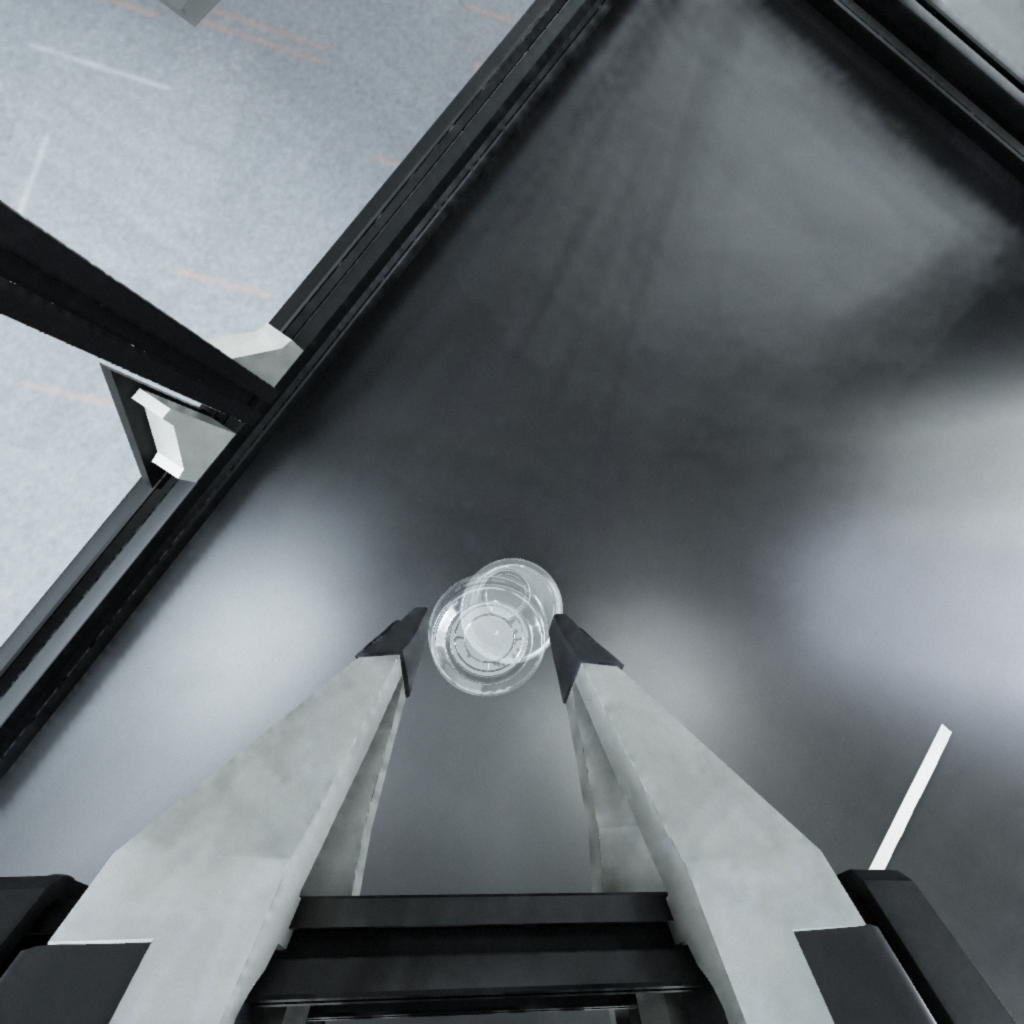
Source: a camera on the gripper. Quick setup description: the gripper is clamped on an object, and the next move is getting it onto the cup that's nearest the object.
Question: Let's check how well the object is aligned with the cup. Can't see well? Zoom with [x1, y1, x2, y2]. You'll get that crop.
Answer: [370, 490, 670, 790]
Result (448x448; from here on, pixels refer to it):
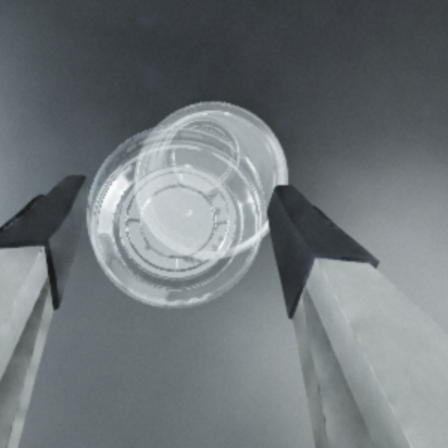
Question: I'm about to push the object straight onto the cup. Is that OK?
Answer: Not yet. Swing the object's tail end 3° right and 6° to the near side, pivoting on its leading end. Shift the object 11.2 mm right and 4.2 mm to the near side. Then push it straight on.
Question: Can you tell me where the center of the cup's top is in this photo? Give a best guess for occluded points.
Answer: (212, 180)
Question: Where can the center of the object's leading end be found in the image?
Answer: (177, 213)
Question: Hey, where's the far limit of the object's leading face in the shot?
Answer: (197, 298)
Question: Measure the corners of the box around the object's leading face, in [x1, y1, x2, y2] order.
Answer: [87, 124, 265, 300]
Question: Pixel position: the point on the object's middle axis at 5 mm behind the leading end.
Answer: (177, 222)
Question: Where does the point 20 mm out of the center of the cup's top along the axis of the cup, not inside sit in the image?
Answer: (220, 201)
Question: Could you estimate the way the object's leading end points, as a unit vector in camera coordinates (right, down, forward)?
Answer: [-0.07, -0.07, 0.99]
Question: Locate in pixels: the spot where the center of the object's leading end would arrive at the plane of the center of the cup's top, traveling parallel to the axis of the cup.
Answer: (176, 205)
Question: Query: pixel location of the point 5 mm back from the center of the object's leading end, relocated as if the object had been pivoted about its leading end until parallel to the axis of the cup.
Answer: (178, 219)
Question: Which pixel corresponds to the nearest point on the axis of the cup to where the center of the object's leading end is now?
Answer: (215, 187)
